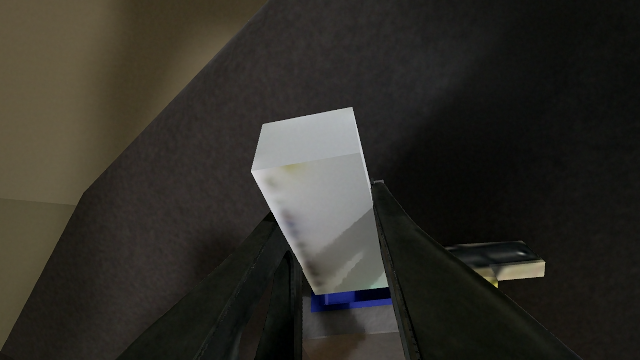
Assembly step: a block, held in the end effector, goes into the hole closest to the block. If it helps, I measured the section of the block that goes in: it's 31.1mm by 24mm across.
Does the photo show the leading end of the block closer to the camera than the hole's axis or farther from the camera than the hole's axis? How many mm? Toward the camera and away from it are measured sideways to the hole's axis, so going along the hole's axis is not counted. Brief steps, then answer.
Leading end at (350, 264), hole at (352, 276)
Gap along the axis ≈ 15.6 mm
Pushed straight in, it lands at (355, 283)
Its miss has a component of 7.8 px closer to the camera
Scale that way ≈ 1.96 px/mm
Offset = 7.8 / 1.96 = 4.0 mm
Answer: Closer, 4.0 mm
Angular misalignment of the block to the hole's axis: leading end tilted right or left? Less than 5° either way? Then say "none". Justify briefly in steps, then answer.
Leading end at (350, 264)
50 mm back along its center line: (328, 176)
If it were straight, that would be at (326, 173)
The difference has a component of 0.3 px right
At about 3.17 px/mm, that's 0.3 / 3.17 = 0.1 mm
Its rear end leans asin(0.1 / 50) = 0° that way
Answer: none
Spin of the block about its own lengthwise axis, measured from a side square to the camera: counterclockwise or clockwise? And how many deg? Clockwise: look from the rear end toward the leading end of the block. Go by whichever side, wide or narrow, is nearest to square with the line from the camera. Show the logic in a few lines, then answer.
Across its leading end, its midline runs from (315, 268) to (387, 259)
Square to the camera, that would run from (315, 272) to (385, 255)
So it's rolled about 8° clockwise
Answer: Clockwise, 8°
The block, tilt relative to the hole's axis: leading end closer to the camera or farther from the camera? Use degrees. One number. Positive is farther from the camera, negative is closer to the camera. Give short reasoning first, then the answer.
Leading end at (350, 264)
50 mm back along its center line: (328, 176)
If it were straight, that would be at (326, 173)
The difference has a component of 3.3 px closer to the camera
At about 1.96 px/mm, that's 3.3 / 1.96 = 1.7 mm
Its rear end leans asin(1.7 / 50) = 2° that way, so its leading end points farther from the camera
Answer: +2
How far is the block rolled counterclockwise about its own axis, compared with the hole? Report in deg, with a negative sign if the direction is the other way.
+1
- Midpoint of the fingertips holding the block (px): (332, 203)
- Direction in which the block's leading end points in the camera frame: [0.21, 0.73, 0.65]
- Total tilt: 2°
